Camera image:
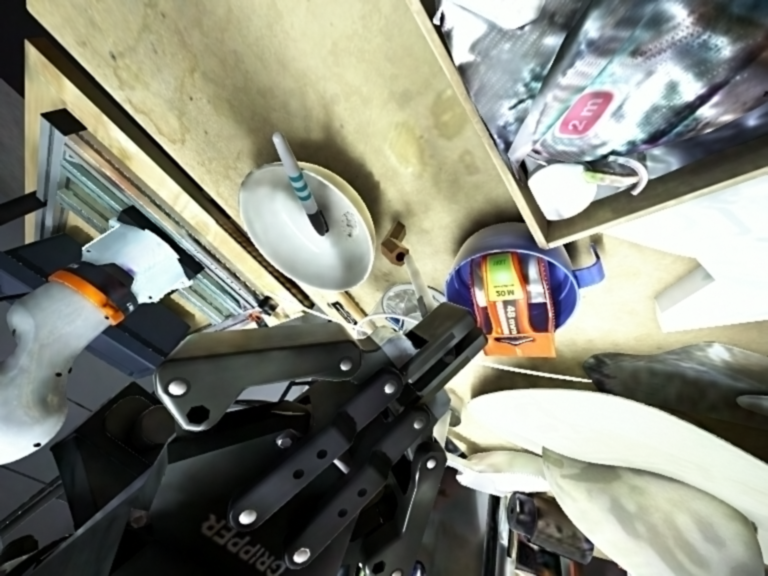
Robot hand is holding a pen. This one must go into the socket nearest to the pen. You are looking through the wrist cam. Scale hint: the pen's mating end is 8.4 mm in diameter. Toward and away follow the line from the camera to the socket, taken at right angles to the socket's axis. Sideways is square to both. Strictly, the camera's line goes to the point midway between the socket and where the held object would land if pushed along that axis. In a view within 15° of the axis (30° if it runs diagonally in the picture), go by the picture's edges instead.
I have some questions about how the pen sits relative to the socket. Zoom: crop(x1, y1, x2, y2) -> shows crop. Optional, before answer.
crop(370, 210, 470, 310)
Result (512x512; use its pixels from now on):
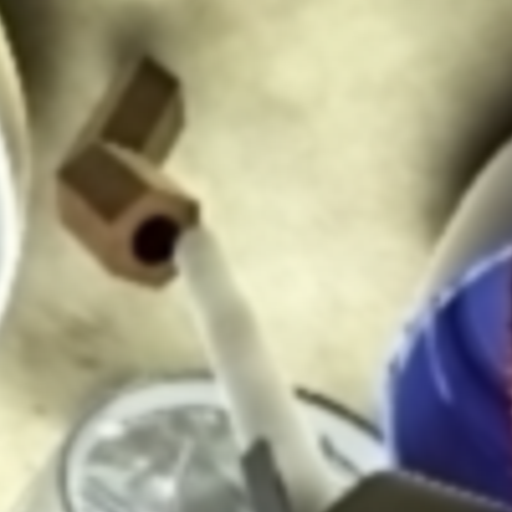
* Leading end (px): (198, 251)
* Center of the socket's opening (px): (156, 240)
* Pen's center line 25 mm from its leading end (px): (216, 296)
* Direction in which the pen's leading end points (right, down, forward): [-0.03, -0.37, 0.93]
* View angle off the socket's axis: 32°
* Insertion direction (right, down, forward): [-0.35, -0.45, 0.82]
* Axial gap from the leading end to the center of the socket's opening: 8.9 mm
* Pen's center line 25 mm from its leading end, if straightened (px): (266, 310)
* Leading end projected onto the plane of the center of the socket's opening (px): (177, 232)

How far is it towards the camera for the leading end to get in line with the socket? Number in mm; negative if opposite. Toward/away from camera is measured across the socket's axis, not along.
2.0

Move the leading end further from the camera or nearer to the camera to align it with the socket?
Nearer

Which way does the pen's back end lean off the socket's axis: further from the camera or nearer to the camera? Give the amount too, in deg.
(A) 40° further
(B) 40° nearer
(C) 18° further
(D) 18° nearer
D

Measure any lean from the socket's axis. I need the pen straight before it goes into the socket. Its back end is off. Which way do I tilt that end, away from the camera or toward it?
Away from the camera.
